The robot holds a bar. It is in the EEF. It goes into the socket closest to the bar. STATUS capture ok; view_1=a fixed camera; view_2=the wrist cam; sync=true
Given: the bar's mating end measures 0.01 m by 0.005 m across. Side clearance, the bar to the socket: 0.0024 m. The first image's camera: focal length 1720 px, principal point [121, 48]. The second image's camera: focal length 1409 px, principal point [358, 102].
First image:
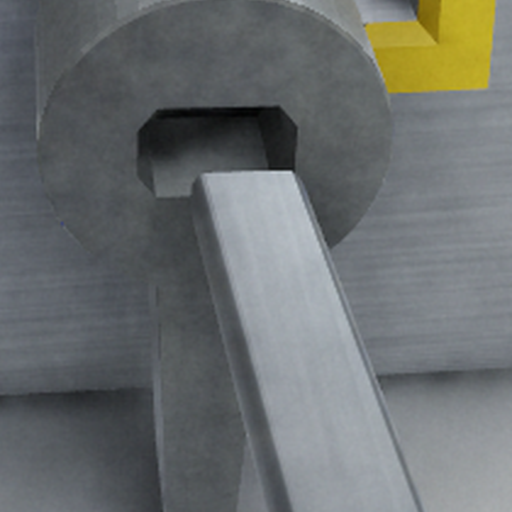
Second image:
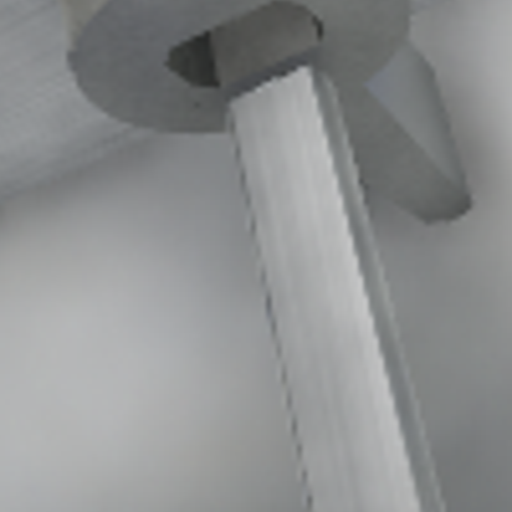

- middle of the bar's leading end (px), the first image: [244, 189]
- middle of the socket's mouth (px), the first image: [217, 152]
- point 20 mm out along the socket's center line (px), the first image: [242, 286]
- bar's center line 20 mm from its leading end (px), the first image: [283, 314]
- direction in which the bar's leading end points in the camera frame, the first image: [-0.09, -0.42, 0.90]
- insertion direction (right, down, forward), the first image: [-0.06, -0.50, 0.86]
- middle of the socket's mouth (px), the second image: [245, 45]
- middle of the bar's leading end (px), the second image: [277, 88]
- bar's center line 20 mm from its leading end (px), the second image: [320, 274]
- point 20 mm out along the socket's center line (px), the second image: [287, 233]
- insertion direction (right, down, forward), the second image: [-0.22, -0.85, 0.48]
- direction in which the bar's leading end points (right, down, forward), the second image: [-0.22, -0.80, 0.56]
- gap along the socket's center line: 5 mm
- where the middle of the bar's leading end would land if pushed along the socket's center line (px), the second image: [265, 40]
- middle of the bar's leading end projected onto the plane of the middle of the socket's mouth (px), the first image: [237, 155]
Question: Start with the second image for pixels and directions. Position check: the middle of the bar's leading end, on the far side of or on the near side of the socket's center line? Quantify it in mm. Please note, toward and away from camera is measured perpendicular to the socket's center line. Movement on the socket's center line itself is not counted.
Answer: 0 mm
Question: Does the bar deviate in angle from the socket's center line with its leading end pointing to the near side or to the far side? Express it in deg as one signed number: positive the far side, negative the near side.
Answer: 6
